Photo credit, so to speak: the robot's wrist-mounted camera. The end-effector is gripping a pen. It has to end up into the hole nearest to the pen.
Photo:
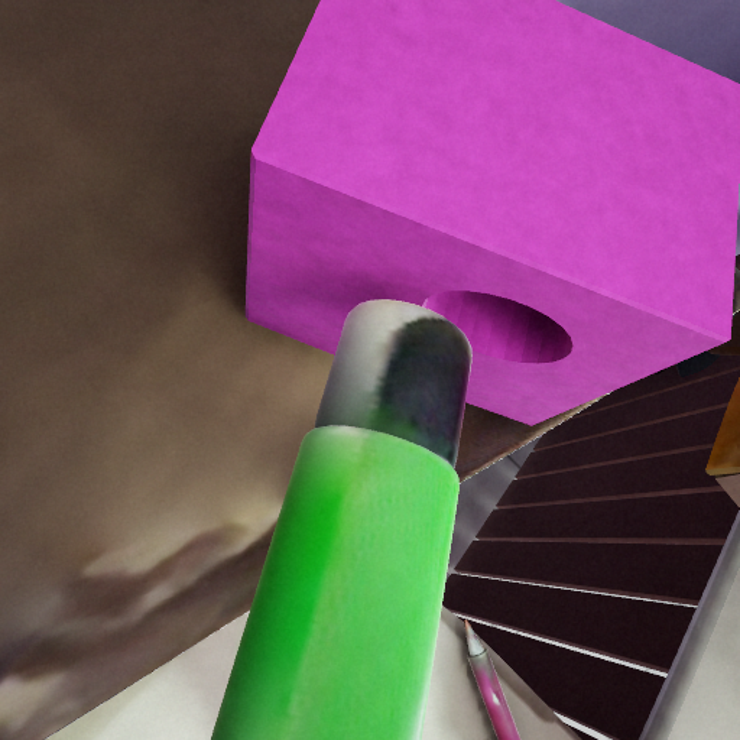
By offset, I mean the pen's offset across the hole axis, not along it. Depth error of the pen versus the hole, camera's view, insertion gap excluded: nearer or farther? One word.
nearer

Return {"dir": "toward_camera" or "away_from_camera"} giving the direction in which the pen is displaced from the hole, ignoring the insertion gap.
{"dir": "toward_camera"}

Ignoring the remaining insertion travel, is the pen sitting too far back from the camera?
No.

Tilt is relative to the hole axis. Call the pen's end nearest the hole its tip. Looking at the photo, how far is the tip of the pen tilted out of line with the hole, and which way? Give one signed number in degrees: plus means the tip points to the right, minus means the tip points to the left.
-3°

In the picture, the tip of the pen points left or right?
left

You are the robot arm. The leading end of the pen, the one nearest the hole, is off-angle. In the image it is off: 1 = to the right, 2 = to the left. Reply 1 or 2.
2

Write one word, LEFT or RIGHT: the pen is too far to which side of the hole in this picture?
LEFT

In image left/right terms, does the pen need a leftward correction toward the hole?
No

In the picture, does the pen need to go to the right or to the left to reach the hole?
It needs to go to the right.

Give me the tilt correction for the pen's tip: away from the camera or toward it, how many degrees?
Toward the camera, 8°

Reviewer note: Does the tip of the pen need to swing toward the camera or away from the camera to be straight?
The tip needs to swing 8° toward the camera.
